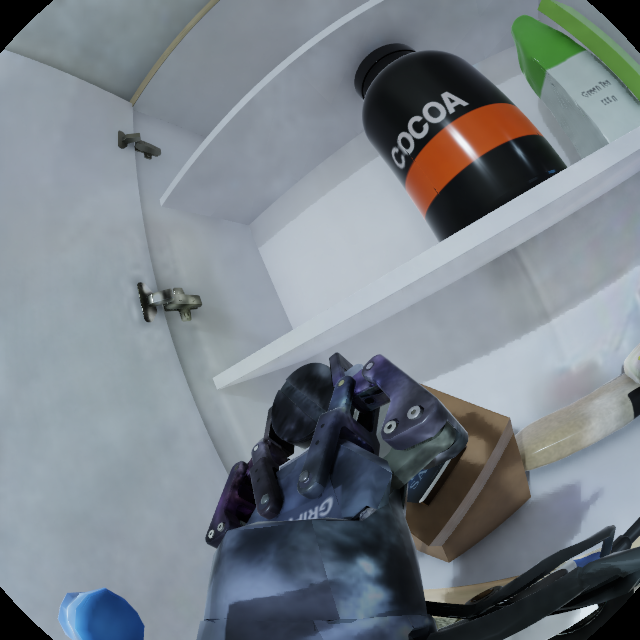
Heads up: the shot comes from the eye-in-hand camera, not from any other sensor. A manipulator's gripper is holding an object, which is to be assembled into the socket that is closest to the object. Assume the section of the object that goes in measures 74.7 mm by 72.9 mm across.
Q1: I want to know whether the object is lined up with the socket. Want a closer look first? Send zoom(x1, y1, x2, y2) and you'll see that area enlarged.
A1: zoom(220, 310, 510, 600)
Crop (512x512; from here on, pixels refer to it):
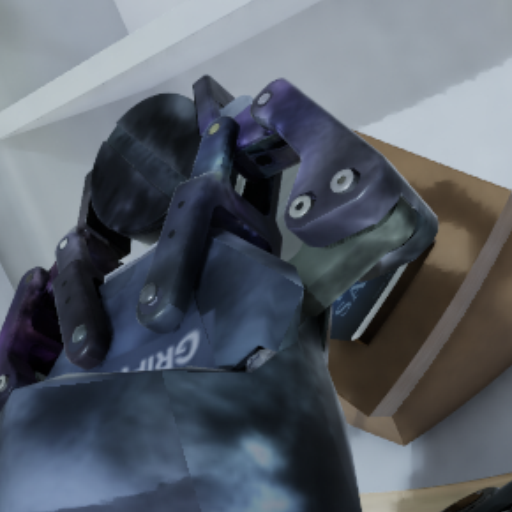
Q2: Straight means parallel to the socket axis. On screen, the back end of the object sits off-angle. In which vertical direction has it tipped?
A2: Down
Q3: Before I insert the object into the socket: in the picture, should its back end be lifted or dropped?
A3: Lifted
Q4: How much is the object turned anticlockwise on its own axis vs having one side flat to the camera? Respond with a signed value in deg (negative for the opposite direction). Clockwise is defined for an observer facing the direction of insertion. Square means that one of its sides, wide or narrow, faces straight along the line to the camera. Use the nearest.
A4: -5
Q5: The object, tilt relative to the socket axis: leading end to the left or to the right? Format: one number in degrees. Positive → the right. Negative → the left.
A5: 3
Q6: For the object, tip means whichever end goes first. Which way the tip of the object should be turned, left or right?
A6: It should be turned to the left.
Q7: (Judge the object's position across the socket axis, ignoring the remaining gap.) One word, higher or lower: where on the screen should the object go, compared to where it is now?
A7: lower
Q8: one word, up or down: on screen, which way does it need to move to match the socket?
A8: down
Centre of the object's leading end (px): x=344, y=260
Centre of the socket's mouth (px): x=354, y=265
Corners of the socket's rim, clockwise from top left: x=341, y=190, x=438, y=237, x=365, y=348, x=275, y=285
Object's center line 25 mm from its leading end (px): x=326, y=251
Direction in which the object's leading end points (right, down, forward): [0.65, 0.56, 0.52]
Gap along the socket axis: 5.8 mm
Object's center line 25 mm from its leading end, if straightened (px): x=328, y=248
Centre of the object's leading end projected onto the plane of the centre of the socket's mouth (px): x=348, y=263
